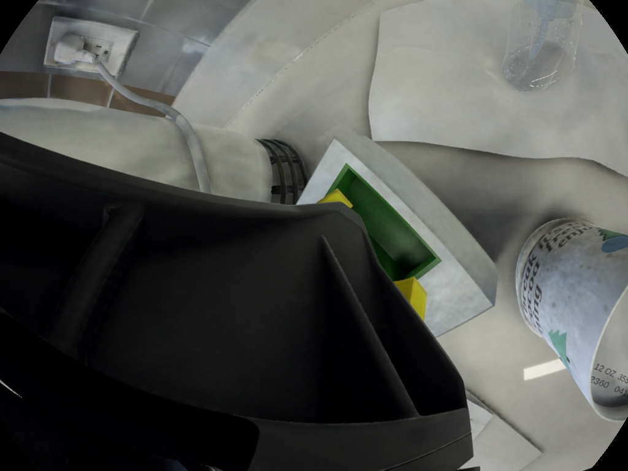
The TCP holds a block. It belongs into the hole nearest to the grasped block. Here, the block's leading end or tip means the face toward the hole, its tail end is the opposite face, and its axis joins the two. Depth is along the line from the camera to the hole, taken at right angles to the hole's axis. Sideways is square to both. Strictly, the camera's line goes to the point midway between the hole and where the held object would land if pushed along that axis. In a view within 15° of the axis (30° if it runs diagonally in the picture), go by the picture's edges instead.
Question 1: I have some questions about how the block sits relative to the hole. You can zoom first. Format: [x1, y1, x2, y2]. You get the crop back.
[260, 120, 510, 370]
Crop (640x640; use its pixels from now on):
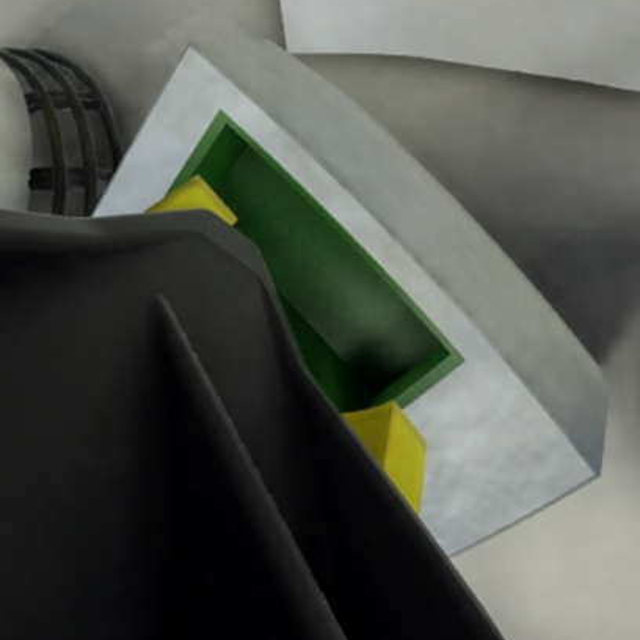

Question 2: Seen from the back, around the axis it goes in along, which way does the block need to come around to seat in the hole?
Counterclockwise

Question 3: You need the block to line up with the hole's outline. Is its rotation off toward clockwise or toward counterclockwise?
It's off toward clockwise.

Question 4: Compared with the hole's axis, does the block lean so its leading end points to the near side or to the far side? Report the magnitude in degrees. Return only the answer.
11° to the far side

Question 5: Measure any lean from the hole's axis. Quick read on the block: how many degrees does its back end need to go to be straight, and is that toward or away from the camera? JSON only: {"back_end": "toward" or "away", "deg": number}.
{"back_end": "away", "deg": 11}

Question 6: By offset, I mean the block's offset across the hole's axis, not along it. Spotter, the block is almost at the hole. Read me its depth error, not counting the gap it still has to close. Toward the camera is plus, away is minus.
+1.2 mm

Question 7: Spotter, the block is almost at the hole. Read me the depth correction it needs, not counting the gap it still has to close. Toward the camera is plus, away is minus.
-1.2 mm

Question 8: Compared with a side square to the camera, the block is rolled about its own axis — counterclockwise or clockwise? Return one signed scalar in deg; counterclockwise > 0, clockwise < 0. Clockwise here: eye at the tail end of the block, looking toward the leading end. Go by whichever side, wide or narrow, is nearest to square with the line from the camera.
-21

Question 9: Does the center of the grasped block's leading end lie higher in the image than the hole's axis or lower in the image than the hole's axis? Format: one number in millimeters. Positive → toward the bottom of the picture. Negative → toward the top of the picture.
7.3

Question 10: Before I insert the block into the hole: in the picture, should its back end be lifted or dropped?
Lifted

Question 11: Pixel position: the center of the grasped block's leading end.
(257, 358)

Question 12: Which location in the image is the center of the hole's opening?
(290, 285)

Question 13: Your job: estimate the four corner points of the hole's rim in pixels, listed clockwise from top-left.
(226, 122), (451, 353), (343, 437), (155, 231)

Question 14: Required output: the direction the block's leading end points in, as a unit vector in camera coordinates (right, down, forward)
[0.42, -0.37, 0.83]

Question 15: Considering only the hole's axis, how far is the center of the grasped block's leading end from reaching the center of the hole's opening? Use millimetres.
24.1 mm

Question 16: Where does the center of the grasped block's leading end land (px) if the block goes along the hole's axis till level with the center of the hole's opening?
(315, 310)
